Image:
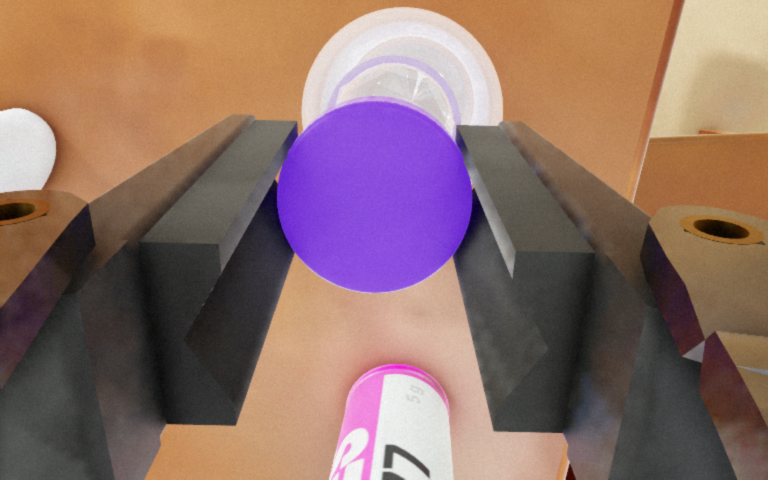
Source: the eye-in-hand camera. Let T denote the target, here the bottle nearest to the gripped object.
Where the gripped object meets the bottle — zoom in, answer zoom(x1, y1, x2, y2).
zoom(170, 0, 560, 390)
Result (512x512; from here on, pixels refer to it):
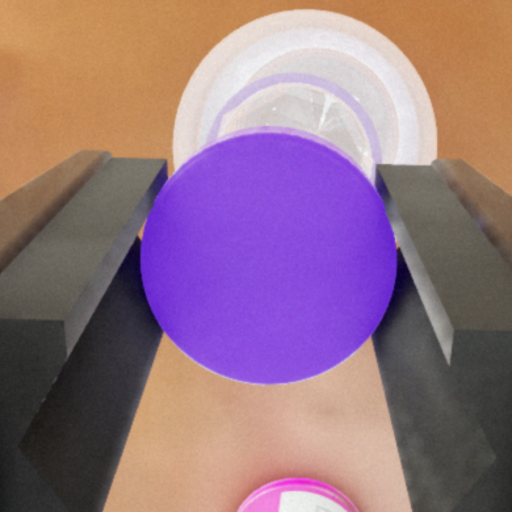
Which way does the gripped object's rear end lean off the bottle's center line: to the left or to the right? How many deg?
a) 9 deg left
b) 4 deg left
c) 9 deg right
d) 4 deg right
d
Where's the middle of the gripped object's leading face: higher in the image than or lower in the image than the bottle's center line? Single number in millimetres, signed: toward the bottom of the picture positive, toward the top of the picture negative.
8.9
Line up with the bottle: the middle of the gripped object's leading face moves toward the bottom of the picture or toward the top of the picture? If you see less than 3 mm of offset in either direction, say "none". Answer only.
up
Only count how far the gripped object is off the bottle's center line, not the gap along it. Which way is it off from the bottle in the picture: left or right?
Left
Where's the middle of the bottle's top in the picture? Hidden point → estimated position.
[289, 169]
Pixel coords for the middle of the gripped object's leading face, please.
[270, 249]
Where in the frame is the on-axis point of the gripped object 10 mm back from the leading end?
[268, 263]
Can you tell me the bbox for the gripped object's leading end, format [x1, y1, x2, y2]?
[150, 125, 390, 362]
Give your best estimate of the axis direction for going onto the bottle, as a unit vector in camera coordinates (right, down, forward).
[0.06, -0.25, 0.97]
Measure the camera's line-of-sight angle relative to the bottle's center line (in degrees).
5
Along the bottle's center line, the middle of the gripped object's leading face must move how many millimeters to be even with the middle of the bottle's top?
Can't tell exactly from nearly end-on: about 14 to 28 mm. A side view would help.
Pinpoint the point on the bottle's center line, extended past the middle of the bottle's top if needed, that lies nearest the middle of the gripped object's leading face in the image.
[279, 183]
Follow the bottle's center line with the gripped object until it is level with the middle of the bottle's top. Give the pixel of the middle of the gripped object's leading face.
[281, 224]
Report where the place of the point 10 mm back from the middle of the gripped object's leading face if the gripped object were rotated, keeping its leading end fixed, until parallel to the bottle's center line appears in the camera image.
[263, 262]
